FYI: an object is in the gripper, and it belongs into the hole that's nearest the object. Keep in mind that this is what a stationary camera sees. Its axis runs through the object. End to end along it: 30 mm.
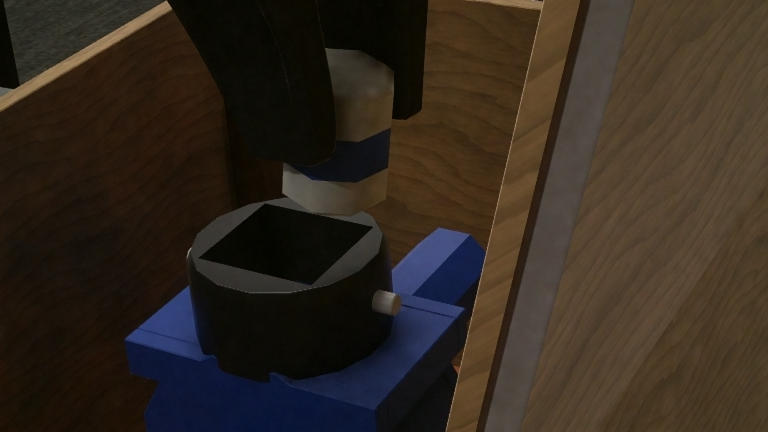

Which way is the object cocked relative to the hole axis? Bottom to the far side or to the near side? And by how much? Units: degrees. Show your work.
Bottom at [334, 191]
30 mm back along its center line: [341, 70]
If it were straight, that would be at [323, 63]
The difference has a component of 6.6 px to the near side
At about 1.92 px/mm, that's 6.6 / 1.92 = 3.4 mm
Its back end leans asin(3.4 / 30) = 7° that way, so its bottom points to the far side
So: far side, 7°
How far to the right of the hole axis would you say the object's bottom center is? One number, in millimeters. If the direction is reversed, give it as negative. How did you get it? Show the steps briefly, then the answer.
Bottom at [334, 191], hole at [286, 242]
Gap along the axis ≈ 18.3 mm
Pushed straight in, it lands at [341, 264]
Its miss has a component of 51.8 px right
Scale that way ≈ 4.45 px/mm
Offset = 51.8 / 4.45 = 11.6 mm
So: 11.6
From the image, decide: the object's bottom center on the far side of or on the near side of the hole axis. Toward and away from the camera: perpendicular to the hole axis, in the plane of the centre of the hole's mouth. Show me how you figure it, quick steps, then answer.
Bottom at [334, 191], hole at [286, 242]
Gap along the axis ≈ 18.3 mm
Pushed straight in, it lands at [341, 264]
Its miss has a component of 27.3 px to the near side
Scale that way ≈ 2.22 px/mm
Offset = 27.3 / 2.22 = 12.3 mm
So: near side
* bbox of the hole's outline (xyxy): [197, 203, 374, 286]
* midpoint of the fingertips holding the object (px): [341, 128]
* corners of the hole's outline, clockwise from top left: [197, 258], [264, 203], [374, 226], [311, 286]
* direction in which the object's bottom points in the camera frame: [-0.06, 0.82, 0.57]
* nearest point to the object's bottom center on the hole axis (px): [279, 171]
